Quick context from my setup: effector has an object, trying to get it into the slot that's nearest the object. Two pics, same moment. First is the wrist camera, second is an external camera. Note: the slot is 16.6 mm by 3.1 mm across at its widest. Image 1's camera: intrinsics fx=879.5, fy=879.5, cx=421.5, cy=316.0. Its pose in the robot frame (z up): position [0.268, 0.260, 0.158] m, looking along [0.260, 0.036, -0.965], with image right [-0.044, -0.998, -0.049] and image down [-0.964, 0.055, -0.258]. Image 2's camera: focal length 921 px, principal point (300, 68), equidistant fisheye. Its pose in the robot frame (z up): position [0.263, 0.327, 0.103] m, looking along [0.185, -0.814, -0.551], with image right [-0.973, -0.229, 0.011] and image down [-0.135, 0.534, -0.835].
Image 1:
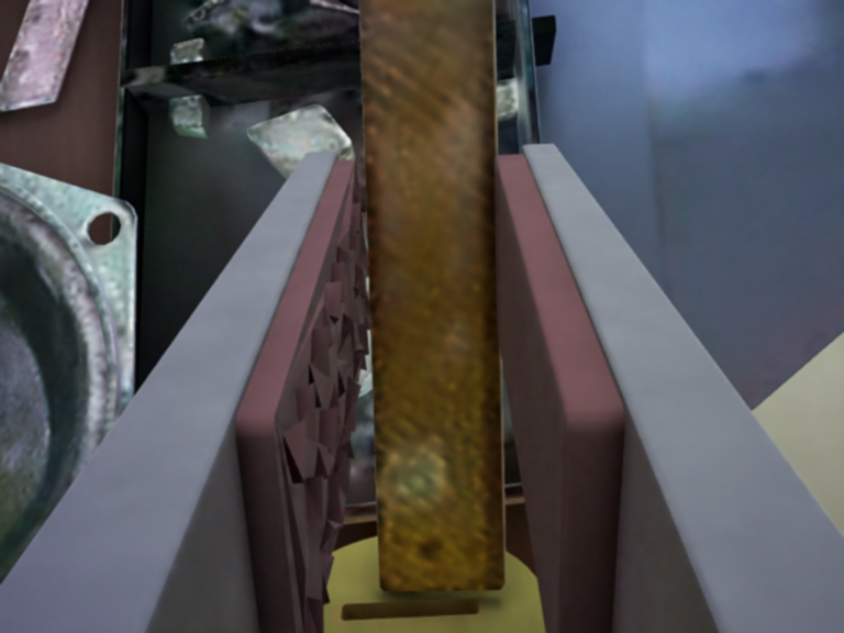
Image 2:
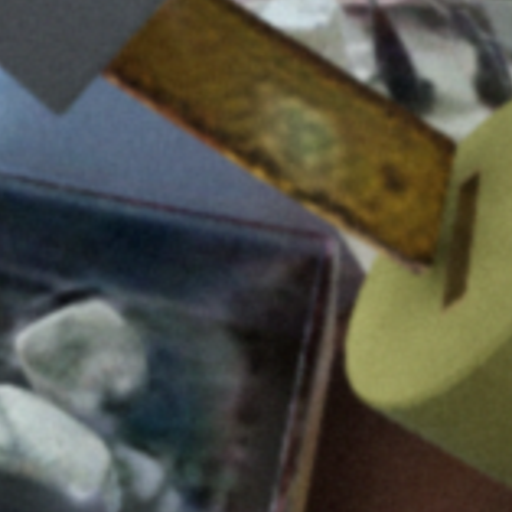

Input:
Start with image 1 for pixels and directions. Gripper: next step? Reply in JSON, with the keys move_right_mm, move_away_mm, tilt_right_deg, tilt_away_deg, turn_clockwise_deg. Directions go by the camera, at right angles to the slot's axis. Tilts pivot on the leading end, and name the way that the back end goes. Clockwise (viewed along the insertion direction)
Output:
{"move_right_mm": -3.9, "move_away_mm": -1.5, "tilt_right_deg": -2, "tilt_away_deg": -6, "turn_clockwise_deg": -10}

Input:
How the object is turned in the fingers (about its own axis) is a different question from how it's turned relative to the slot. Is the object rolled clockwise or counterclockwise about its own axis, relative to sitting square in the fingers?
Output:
Clockwise
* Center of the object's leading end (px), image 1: (441, 592)
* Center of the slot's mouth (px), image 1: (409, 609)
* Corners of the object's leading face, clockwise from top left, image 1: (382, 583), (504, 592), (502, 601), (378, 592)
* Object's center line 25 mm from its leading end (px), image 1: (434, 397)
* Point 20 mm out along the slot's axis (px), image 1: (397, 462)
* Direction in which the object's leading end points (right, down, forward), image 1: [0.03, 0.97, 0.23]
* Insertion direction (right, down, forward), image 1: [0.06, 0.94, 0.33]
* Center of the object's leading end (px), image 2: (446, 212)
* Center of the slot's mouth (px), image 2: (462, 235)
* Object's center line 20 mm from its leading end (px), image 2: (261, 97)
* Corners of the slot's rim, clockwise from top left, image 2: (459, 186), (480, 168), (465, 294), (440, 312)
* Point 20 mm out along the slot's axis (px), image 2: (280, 104)
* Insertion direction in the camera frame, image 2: [0.79, 0.59, 0.16]
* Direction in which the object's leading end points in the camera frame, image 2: [0.84, 0.53, 0.08]
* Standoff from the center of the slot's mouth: 0.9 mm
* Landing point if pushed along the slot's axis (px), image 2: (453, 217)
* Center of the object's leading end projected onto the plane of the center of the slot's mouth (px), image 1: (441, 598)

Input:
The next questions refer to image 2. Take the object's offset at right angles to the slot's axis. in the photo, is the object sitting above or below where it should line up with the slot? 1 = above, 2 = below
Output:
1
